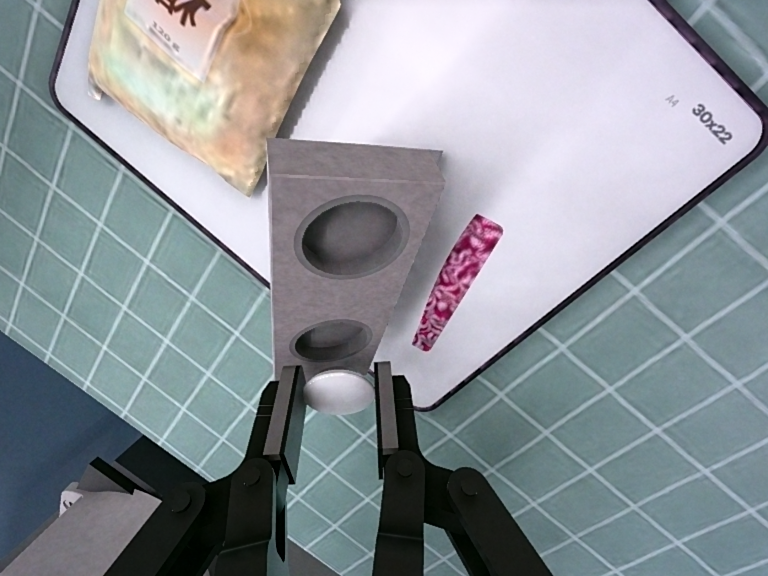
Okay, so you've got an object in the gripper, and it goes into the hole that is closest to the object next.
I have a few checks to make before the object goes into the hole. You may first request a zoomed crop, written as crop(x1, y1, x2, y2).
crop(230, 300, 380, 450)
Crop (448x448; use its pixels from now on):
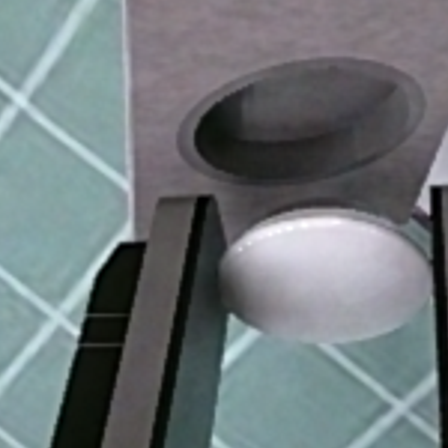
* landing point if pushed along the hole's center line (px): [313, 154]

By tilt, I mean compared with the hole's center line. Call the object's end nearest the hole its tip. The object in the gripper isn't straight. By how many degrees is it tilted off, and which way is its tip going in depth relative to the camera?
12°, tip away from the camera

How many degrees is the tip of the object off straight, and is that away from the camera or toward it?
12°, away from the camera

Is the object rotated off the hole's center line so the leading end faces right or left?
right

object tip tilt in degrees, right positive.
10
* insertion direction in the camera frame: [-0.23, -0.78, 0.58]
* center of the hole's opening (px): [304, 127]

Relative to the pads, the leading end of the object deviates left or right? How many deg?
0°
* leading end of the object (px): [328, 238]

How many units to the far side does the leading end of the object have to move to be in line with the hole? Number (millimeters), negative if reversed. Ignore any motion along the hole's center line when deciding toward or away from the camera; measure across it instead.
-8.6

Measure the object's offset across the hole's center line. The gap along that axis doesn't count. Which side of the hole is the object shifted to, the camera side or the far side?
The far side, 8.6 mm.
